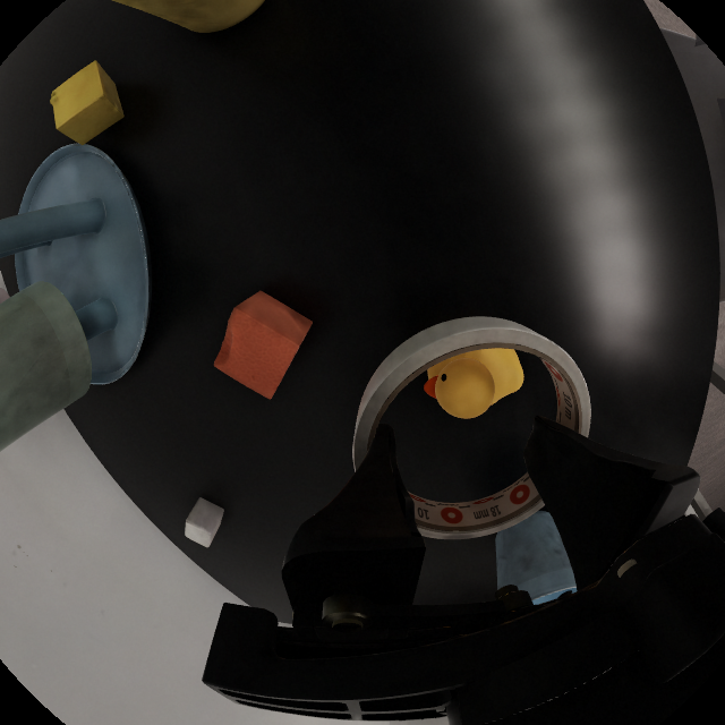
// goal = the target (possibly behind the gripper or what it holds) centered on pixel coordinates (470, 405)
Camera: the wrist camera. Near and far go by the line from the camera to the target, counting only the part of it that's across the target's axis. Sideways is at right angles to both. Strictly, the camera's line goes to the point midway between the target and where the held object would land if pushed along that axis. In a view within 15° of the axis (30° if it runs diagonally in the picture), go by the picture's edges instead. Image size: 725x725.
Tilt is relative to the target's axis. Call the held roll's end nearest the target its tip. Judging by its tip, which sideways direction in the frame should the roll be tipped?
Right

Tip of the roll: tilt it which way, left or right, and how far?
5° to the right

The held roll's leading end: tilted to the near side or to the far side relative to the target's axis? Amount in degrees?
6 degrees to the far side

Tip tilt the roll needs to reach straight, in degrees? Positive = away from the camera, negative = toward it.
-6°

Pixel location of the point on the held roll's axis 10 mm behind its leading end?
(477, 443)

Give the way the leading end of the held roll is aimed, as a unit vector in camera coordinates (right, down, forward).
[0.06, -0.32, 0.95]

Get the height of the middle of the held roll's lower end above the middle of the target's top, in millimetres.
16.9

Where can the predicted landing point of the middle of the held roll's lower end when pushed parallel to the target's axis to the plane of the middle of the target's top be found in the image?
(463, 406)

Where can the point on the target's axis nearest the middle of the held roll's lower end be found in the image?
(479, 428)

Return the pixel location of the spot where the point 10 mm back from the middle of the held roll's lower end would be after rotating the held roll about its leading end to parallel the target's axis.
(475, 446)
